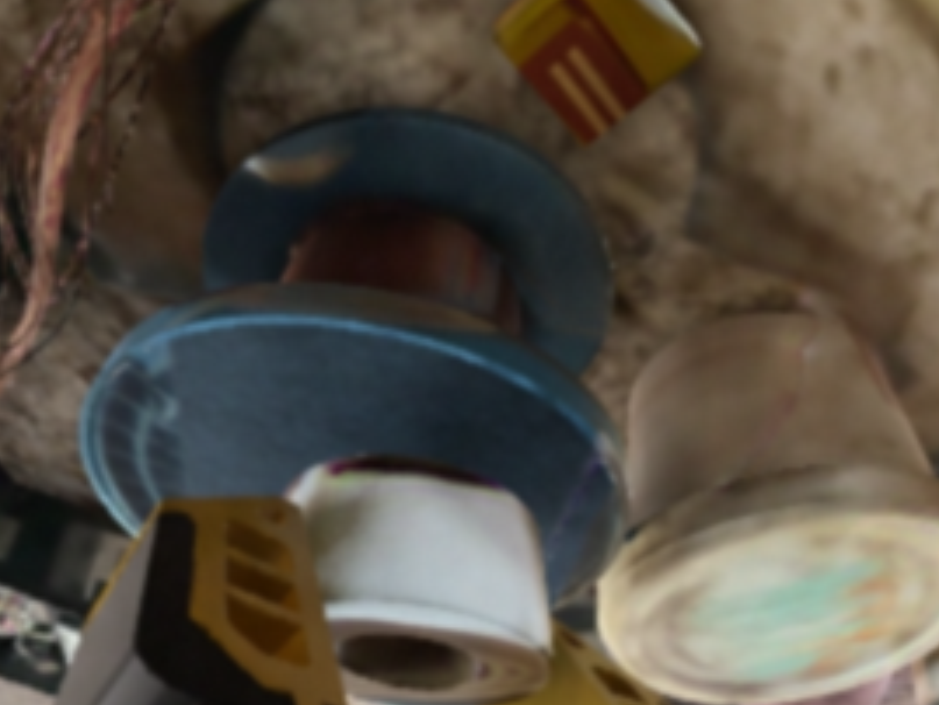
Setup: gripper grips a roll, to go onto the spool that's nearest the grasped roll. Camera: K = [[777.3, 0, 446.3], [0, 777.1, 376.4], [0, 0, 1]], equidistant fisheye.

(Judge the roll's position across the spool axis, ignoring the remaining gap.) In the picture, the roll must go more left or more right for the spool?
More left
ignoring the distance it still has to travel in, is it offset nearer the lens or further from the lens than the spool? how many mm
nearer the lens, 21.8 mm
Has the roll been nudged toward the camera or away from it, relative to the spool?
Toward it
